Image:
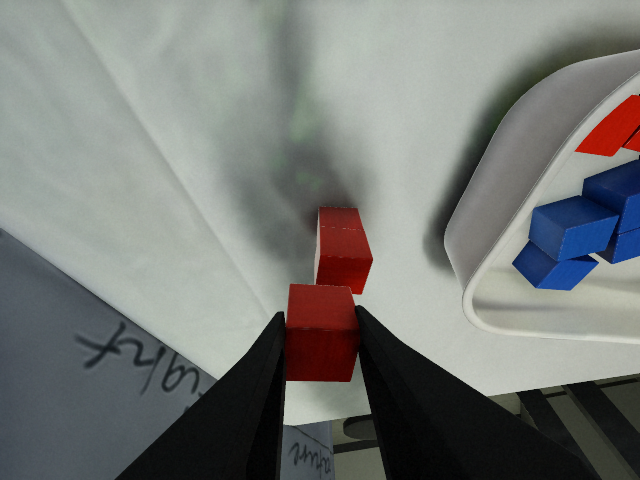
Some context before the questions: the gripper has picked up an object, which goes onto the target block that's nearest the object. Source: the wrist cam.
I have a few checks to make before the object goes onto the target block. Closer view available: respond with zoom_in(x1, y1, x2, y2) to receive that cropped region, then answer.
zoom_in(250, 220, 430, 400)
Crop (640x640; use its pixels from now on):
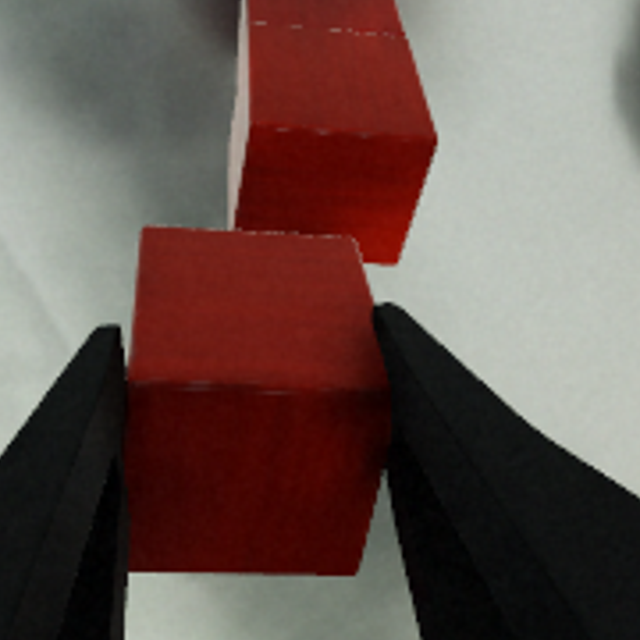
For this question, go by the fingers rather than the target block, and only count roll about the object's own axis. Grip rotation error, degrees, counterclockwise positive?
-9°
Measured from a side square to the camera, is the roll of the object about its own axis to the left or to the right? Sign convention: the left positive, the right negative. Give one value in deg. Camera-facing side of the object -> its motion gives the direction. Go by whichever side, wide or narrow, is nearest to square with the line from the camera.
-10
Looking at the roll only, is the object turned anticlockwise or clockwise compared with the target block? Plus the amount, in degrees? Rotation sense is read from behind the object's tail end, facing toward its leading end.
0 degrees
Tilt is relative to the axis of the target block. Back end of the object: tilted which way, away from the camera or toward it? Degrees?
Toward the camera, 12°
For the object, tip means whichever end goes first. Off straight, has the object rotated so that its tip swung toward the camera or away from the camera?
Away from the camera
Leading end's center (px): (237, 315)
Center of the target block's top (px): (329, 201)
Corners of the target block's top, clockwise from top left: (249, 122), (442, 139), (398, 270), (227, 257)
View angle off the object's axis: 40 degrees
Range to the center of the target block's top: 15.1 cm
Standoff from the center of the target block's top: 22.8 mm
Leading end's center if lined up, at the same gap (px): (343, 309)
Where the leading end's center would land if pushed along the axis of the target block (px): (237, 207)
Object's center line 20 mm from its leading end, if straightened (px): (238, 438)
